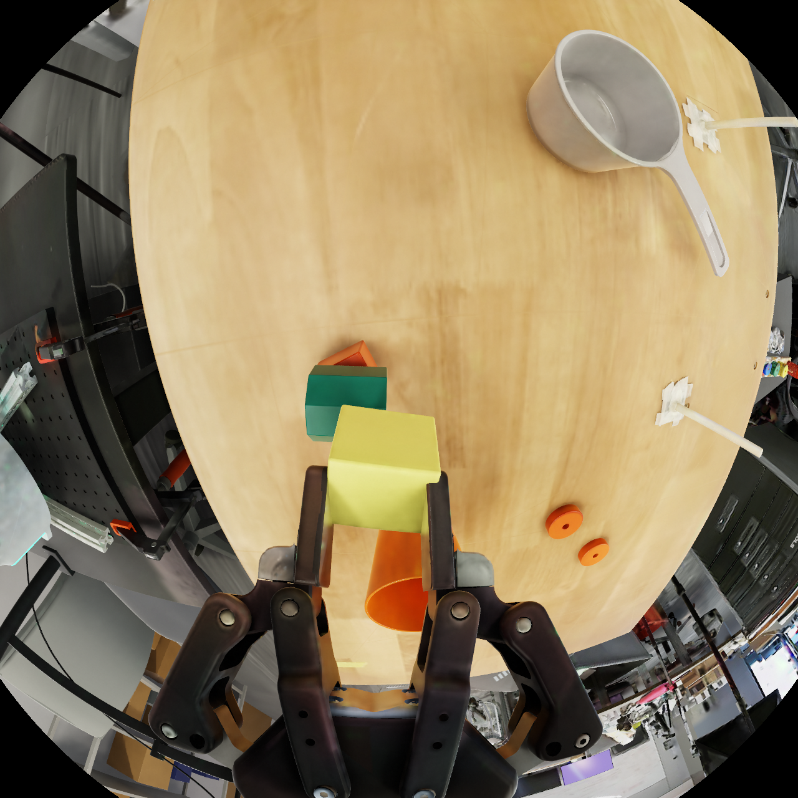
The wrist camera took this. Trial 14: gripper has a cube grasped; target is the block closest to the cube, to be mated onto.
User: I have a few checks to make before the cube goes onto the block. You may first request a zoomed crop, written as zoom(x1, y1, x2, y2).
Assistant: zoom(240, 320, 520, 600)
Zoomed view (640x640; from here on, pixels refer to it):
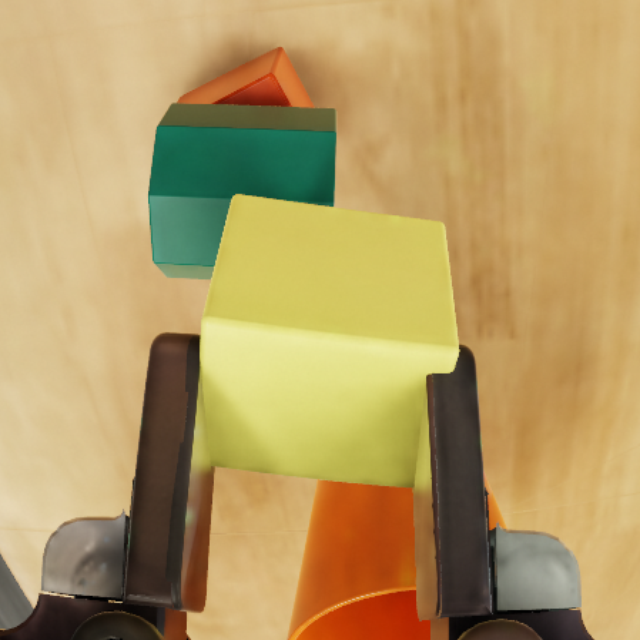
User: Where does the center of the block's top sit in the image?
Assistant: (240, 234)
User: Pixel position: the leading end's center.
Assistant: (326, 284)
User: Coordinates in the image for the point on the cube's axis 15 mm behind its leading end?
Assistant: (324, 338)
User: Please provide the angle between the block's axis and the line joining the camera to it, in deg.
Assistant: 29
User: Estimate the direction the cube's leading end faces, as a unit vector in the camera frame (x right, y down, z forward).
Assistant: [-0.02, -0.43, 0.90]
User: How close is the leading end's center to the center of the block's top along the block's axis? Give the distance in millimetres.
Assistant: 28.3 mm
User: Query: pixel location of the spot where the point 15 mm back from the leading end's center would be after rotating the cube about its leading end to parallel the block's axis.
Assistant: (325, 336)
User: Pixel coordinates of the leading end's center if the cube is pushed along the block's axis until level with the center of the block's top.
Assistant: (328, 209)
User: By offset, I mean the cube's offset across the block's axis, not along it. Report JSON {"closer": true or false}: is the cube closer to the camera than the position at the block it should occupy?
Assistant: {"closer": true}
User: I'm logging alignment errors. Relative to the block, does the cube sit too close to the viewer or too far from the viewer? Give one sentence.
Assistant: It sits too close to the viewer.
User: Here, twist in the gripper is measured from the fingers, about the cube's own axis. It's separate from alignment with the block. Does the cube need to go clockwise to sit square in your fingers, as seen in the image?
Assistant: No
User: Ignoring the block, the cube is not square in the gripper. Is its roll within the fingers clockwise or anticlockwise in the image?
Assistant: Clockwise
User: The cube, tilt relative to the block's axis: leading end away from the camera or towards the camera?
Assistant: Towards
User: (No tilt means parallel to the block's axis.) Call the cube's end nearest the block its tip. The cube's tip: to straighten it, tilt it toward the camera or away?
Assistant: Away, by 2°.
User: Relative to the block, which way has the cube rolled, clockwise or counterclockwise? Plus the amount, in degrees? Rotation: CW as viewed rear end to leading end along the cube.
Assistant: 5° clockwise
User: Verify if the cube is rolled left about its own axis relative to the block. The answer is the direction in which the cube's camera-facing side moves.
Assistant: No
